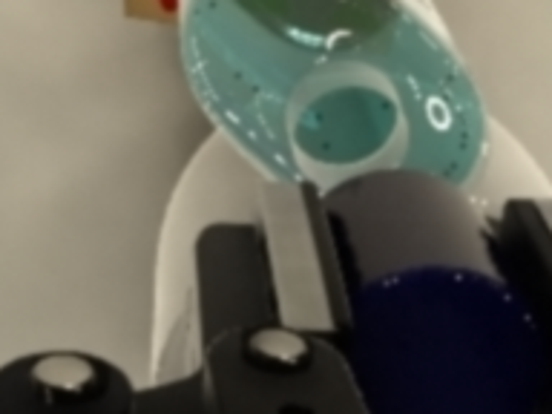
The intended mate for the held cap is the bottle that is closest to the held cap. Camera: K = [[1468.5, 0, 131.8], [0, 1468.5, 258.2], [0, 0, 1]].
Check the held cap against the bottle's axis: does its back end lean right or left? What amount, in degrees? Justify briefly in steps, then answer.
Leading end at (389, 260)
20 mm back along its center line: (418, 345)
If it were straight, that would be at (416, 346)
The difference has a component of 2.4 px right
At about 9.6 px/mm, that's 2.4 / 9.6 = 0.2 mm
Its back end leans asin(0.2 / 20) = 1° that way, so its leading end points left
Final answer: 1° right
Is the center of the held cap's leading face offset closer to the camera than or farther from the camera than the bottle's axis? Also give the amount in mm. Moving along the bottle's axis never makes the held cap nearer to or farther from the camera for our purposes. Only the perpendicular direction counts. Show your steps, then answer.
Leading end at (389, 260), bottle at (343, 114)
Gap along the axis ≈ 32.3 mm
Pushed straight on, it lands at (355, 153)
Its miss has a component of 40.7 px farther from the camera
Scale that way ≈ 6.73 px/mm
Offset = 40.7 / 6.73 = 6.0 mm
Final answer: 6.0 mm farther
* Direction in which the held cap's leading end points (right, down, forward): [0.00, -0.45, 0.89]
